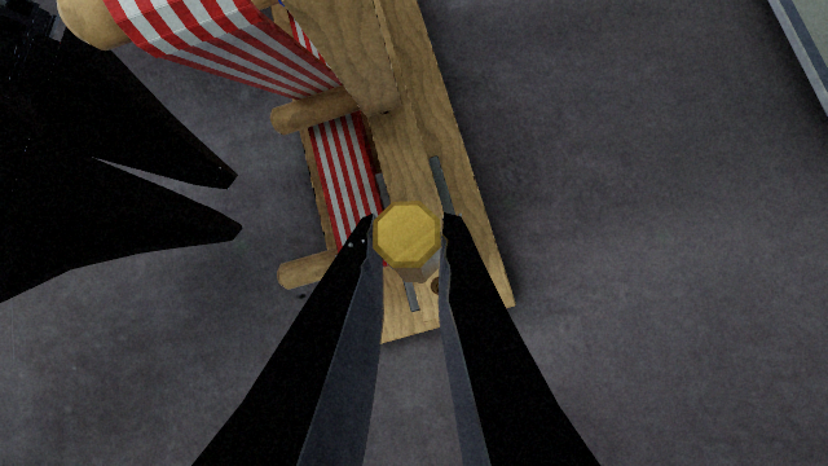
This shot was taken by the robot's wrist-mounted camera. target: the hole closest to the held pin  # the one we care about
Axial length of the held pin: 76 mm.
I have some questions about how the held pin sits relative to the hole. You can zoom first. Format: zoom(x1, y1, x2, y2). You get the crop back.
zoom(370, 220, 500, 350)
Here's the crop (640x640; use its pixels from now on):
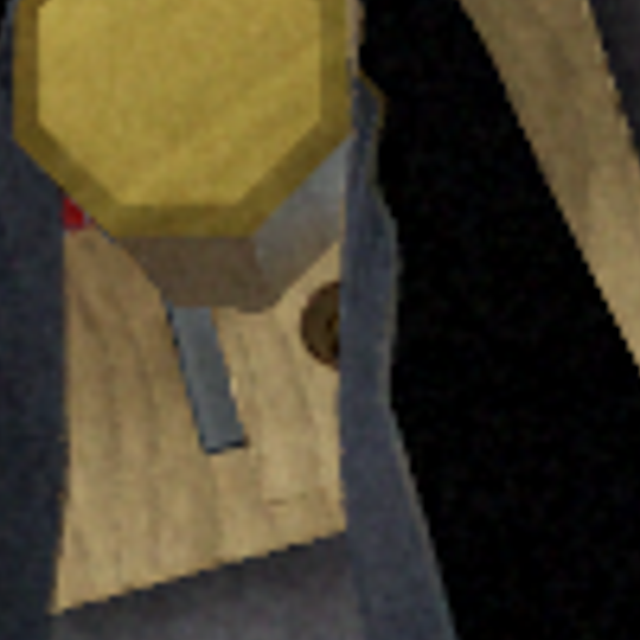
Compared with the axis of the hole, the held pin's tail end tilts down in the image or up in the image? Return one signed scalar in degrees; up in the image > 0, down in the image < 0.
1
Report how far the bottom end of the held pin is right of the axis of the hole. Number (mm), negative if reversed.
-5
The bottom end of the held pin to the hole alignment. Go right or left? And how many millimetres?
right, 5 mm
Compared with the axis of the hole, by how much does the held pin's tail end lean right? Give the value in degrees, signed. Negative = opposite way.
4
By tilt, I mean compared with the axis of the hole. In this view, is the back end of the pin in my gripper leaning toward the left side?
No
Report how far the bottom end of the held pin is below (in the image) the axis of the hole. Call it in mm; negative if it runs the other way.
-2
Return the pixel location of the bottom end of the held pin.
(250, 273)
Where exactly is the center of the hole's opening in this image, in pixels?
(344, 324)
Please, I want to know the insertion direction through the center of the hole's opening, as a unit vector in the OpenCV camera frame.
[0.11, 0.18, 0.98]
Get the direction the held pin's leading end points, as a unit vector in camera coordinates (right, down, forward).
[0.05, 0.20, 0.98]
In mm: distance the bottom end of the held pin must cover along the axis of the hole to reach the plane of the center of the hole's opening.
Hard to tell from nearly end-on: roughly 17 to 35 mm. A look from the side would settle it.
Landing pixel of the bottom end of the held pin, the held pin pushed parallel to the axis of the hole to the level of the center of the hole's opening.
(285, 299)
